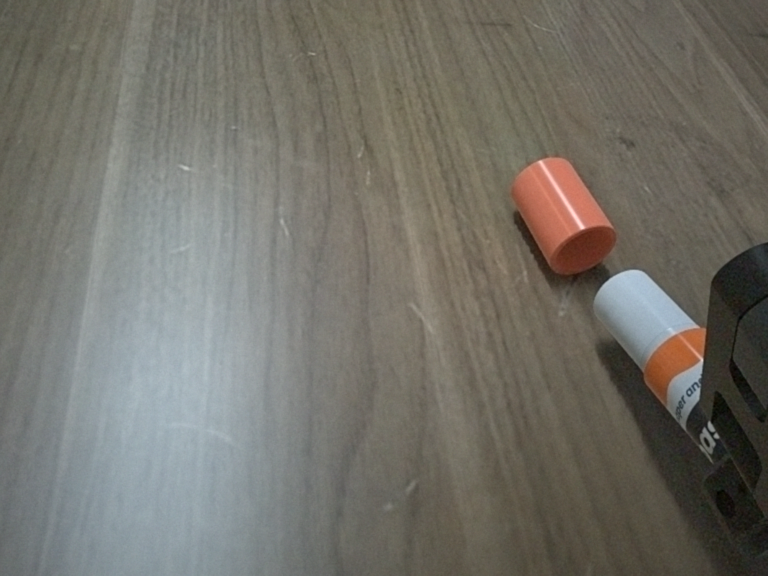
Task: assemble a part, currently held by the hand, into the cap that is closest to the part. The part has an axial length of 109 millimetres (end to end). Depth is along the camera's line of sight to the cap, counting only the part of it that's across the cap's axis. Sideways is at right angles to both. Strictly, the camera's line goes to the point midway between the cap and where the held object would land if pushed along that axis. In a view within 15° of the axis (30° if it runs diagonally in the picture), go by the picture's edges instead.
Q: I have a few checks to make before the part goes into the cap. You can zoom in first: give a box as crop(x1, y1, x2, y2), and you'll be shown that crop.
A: crop(448, 180, 768, 500)
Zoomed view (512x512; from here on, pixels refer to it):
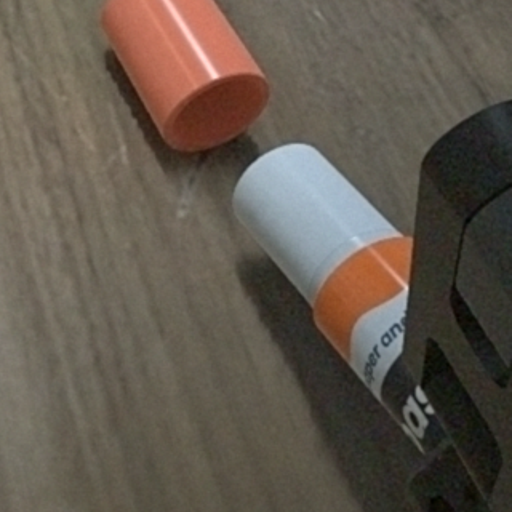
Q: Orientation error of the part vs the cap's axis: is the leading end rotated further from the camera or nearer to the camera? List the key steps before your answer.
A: If it were straight, the part would be seen about 63° from end-on
It's seen about 51° from end-on
Its tail end leans 63 - 51 = 12° nearer to the camera, so its leading end points further from the camera
So: further
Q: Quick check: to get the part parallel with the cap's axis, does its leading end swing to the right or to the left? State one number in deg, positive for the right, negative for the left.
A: 8
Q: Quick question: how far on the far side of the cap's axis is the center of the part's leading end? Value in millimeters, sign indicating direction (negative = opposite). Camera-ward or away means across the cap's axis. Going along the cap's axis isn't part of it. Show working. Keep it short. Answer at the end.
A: Leading end at (277, 185), cap at (217, 114)
Gap along the axis ≈ 23.5 mm
Pushed straight in, it lands at (224, 101)
Its miss has a component of 6.9 px nearer to the camera
Scale that way ≈ 2.43 px/mm
Offset = 6.9 / 2.43 = 2.8 mm
So: -2.8
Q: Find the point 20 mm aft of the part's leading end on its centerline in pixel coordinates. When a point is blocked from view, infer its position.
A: (333, 246)
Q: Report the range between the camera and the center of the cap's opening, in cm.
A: 27.1 cm
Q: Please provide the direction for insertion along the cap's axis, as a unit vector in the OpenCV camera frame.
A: [-0.30, -0.76, 0.58]
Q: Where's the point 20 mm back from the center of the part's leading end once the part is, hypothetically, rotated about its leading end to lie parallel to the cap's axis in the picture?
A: (326, 263)
